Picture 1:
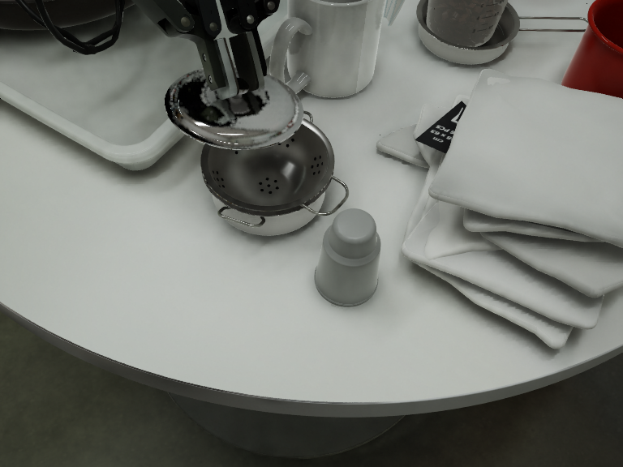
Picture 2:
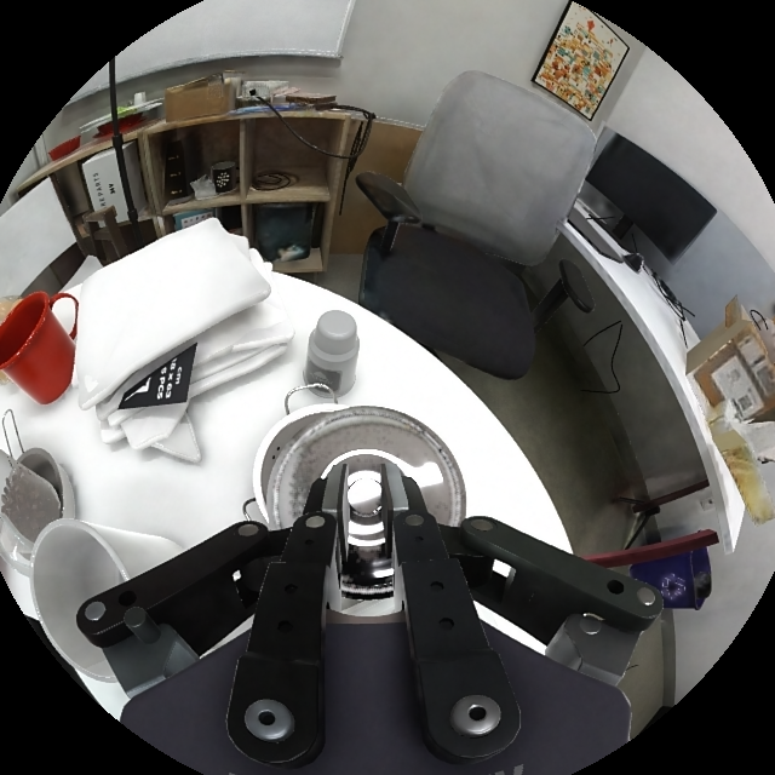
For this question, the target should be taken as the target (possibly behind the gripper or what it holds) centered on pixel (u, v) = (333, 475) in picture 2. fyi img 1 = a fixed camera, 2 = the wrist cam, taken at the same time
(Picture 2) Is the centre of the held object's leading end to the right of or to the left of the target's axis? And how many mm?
13.7 mm right

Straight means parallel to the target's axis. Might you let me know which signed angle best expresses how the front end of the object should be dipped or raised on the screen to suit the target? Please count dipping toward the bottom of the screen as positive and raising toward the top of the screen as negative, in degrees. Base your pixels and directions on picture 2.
+3.8°

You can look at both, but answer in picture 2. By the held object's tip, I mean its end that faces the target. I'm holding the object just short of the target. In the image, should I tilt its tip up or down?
Down

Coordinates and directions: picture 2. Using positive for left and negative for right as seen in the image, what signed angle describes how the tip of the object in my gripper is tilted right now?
-10.4°

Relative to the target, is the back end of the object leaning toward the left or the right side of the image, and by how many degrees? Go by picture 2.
Toward the left side, 10.4 degrees

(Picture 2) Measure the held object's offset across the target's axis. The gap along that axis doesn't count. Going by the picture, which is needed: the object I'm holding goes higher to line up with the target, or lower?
higher

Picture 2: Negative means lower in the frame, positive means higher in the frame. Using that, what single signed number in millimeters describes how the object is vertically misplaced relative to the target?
-20.7 mm
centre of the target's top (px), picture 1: (267, 157)
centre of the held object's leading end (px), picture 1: (235, 106)
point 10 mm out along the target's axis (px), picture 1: (267, 148)
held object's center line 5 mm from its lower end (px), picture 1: (235, 100)
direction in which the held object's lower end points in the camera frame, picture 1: [-0.15, 0.68, 0.71]
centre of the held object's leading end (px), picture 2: (366, 500)
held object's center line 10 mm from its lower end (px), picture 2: (366, 498)
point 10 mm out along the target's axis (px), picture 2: (334, 472)
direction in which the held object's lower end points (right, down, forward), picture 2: [-0.06, 0.45, 0.89]
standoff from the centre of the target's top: 41.8 mm
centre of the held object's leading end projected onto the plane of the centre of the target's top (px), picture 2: (354, 510)
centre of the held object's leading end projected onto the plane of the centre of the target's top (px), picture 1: (238, 146)

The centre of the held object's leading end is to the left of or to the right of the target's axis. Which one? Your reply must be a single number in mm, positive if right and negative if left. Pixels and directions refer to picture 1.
-21.4

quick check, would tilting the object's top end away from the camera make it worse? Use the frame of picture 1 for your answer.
yes

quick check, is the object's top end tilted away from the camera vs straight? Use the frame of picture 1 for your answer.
yes
